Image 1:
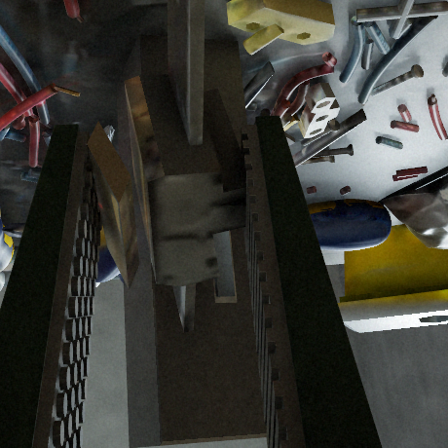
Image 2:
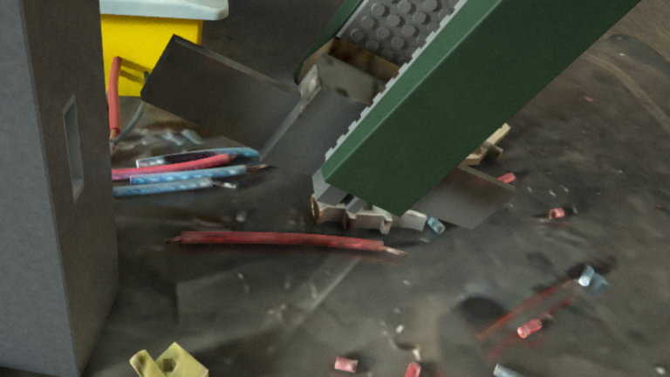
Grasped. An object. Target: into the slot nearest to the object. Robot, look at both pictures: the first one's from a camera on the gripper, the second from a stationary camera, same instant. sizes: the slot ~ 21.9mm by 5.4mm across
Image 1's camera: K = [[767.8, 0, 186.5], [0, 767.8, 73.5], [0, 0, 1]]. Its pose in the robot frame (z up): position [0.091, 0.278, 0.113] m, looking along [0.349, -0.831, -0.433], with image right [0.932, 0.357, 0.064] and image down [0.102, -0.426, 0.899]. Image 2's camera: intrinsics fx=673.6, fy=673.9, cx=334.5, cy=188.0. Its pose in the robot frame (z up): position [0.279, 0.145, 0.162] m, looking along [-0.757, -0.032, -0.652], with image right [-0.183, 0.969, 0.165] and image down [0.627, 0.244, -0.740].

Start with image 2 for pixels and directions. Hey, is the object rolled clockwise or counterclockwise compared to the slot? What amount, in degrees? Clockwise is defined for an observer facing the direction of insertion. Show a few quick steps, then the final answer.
Across its leading end, its midline runs from (139, 95) to (173, 37)
Matched to the slot, that would run from (138, 98) to (173, 34)
So it's rolled about 5° counterclockwise
So: 5° counterclockwise
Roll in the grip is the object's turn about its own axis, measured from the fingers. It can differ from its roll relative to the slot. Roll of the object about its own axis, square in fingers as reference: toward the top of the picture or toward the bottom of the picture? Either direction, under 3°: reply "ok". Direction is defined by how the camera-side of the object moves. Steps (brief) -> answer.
Across its leading end, its midline runs from (139, 95) to (173, 37)
Square in the fingers, that would run from (138, 100) to (173, 32)
So it's rolled about 11° toward the bottom of the picture
So: Down
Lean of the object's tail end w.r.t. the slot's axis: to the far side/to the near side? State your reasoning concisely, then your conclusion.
If it were straight, the object would be seen about 76° from end-on
It's seen about 100° from end-on
Its tail end leans 100 - 76 = 24° to the far side, so its leading end points to the near side
So: Far side
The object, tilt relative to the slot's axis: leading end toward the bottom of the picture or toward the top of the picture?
Up
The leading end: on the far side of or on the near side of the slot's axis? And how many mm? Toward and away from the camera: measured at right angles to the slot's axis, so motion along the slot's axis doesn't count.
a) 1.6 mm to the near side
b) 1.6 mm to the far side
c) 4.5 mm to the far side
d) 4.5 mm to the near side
c
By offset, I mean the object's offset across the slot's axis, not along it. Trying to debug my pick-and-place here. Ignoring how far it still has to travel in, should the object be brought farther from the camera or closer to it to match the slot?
Closer
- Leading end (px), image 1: (180, 298)
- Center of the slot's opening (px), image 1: (221, 255)
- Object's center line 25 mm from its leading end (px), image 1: (179, 235)
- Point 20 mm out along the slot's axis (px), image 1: (246, 237)
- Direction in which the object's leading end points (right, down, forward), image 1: [0.01, 0.75, 0.66]
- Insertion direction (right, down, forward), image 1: [-0.27, 0.43, 0.86]
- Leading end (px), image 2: (155, 67)
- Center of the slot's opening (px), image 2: (74, 150)
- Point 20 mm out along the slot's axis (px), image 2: (169, 168)
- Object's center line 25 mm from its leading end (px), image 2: (258, 110)
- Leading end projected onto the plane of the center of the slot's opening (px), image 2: (97, 56)
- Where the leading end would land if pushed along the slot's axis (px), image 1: (168, 307)
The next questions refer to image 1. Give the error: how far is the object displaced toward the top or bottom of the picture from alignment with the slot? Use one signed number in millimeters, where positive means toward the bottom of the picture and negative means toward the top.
+14.4 mm
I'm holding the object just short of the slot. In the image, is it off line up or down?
down
